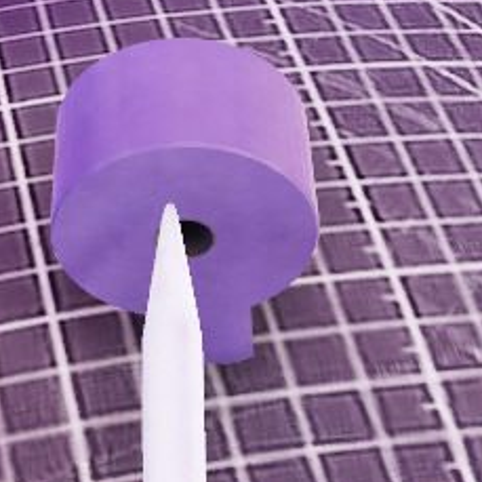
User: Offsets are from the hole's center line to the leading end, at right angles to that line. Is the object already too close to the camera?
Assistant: Yes
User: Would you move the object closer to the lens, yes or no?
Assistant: No
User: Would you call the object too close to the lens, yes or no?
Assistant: Yes
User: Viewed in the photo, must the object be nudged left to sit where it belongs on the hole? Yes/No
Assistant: No
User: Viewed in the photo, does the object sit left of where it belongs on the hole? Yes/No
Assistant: Yes
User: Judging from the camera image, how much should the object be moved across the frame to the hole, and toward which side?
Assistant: 2 mm toward the right
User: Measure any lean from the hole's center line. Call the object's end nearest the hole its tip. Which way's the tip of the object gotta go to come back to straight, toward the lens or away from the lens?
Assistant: Away
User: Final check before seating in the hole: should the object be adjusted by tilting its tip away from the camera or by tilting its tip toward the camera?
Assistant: It should be adjusted by tilting its tip 7° away from the camera.
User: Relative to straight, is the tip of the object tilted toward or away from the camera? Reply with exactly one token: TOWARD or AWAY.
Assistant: TOWARD
